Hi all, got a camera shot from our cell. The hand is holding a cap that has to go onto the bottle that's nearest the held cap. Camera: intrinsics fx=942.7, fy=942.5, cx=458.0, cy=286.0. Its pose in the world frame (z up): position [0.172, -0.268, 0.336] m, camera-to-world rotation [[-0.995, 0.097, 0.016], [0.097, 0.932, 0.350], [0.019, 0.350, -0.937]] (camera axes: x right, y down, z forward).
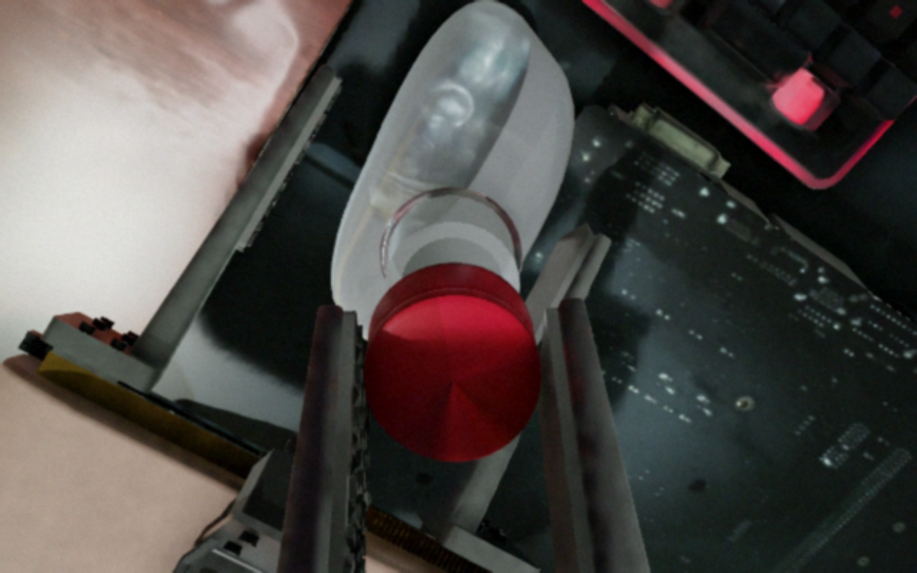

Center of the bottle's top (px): [452, 286]
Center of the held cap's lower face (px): [452, 343]
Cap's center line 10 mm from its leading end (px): [452, 363]
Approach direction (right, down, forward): [-0.02, -0.35, 0.94]
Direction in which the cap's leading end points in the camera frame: [-0.02, -0.30, 0.95]
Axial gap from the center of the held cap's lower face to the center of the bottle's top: 6.8 mm
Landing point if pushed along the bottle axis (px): [451, 328]
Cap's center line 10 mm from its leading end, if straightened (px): [452, 366]
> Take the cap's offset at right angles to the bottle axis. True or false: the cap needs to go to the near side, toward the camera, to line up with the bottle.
True
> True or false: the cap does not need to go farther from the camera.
True
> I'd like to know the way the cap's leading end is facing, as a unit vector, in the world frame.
[0.01, 0.05, -1.00]
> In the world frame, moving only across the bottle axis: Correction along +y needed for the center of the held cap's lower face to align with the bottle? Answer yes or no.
No
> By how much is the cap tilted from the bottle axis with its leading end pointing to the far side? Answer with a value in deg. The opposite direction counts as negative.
3
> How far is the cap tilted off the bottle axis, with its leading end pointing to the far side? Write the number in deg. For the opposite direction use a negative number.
3
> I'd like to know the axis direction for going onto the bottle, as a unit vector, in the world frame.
[0.00, 0.00, -1.00]
